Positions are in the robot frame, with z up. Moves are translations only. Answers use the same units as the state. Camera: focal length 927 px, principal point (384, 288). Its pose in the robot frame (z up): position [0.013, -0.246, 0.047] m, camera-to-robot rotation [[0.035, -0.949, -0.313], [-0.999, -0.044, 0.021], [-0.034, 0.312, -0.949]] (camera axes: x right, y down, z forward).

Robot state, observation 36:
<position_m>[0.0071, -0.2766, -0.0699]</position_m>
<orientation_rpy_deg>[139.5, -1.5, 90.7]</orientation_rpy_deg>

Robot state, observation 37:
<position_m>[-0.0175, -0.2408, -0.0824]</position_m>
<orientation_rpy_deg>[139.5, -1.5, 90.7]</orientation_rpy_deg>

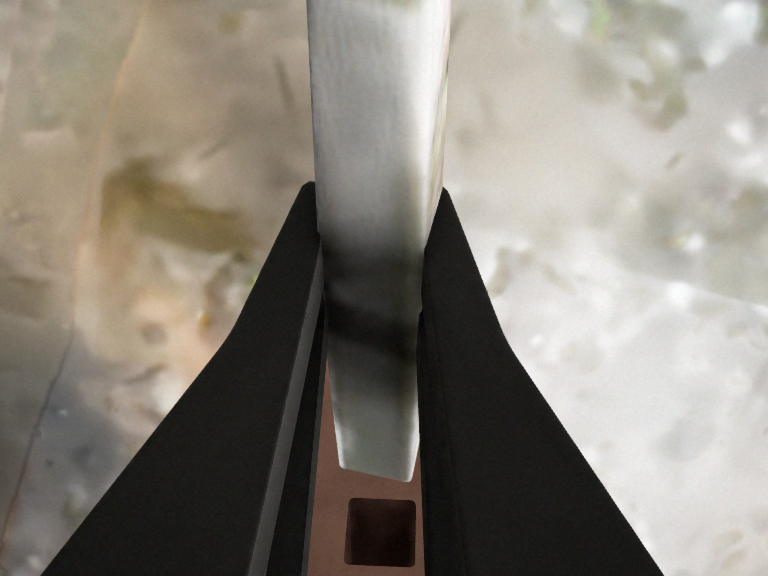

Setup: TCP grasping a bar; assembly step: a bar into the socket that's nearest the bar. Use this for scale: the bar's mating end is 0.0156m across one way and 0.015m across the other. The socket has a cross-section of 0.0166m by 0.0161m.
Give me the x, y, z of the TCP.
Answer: [-0.0175, -0.2408, -0.0824]
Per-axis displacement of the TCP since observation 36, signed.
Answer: [-0.0246, 0.0358, -0.0125]
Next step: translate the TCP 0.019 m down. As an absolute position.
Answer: [-0.0175, -0.2408, -0.1014]
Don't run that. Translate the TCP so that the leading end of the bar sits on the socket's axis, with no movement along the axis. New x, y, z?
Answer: [-0.0191, -0.2408, -0.0798]
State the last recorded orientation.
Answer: [139.5, -1.5, 90.7]
